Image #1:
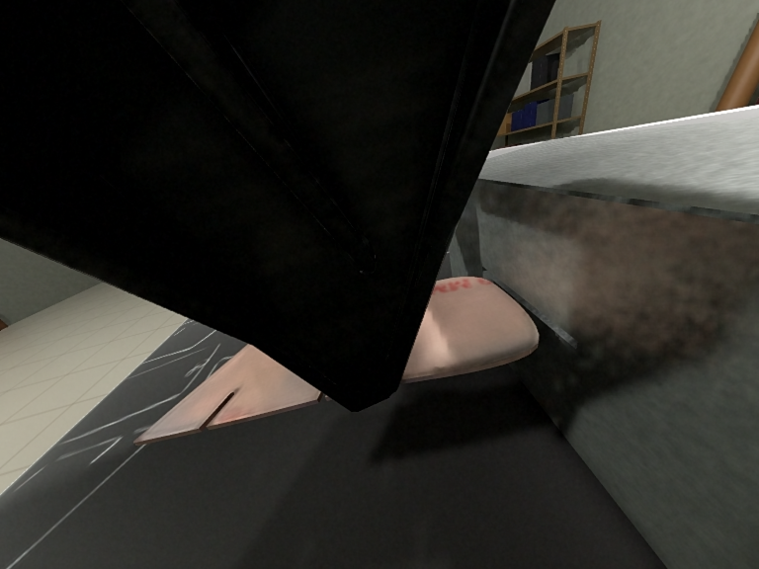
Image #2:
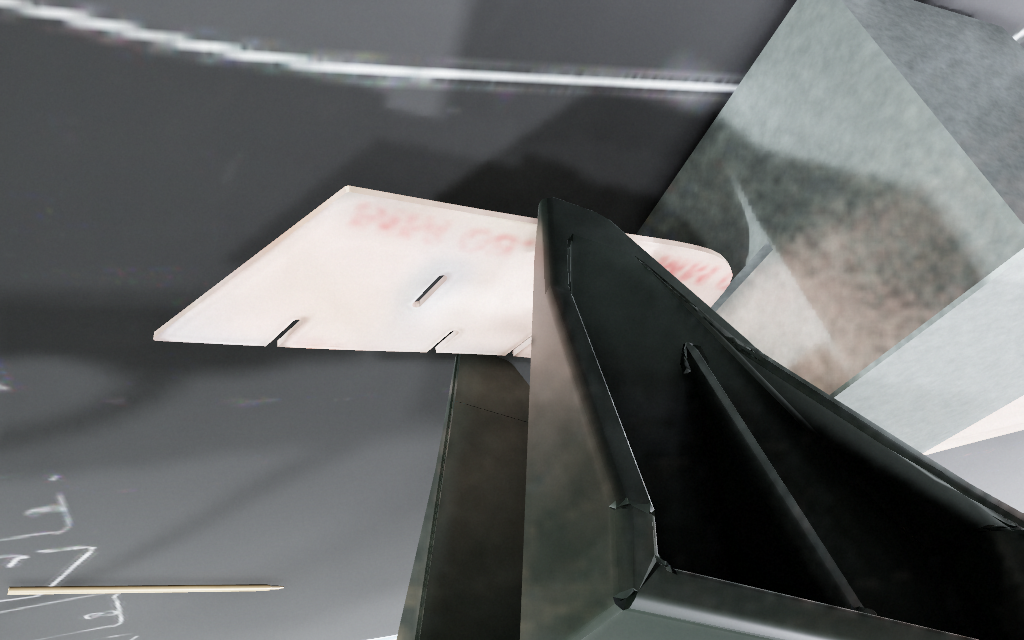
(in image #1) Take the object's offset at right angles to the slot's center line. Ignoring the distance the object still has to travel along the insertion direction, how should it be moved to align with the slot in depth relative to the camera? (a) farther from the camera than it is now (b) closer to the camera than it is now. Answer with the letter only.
a

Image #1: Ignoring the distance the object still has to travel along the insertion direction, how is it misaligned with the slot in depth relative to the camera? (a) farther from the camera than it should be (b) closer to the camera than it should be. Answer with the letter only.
b

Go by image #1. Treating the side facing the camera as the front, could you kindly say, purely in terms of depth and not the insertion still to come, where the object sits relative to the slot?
In front of it

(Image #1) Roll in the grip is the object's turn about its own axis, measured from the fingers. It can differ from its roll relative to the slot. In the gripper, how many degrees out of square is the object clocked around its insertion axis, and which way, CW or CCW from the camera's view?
4.1° CW

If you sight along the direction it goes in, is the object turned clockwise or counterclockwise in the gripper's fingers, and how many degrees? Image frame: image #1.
Clockwise, 4.1 degrees

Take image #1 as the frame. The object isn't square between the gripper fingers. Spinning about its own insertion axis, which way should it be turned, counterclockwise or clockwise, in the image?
counterclockwise
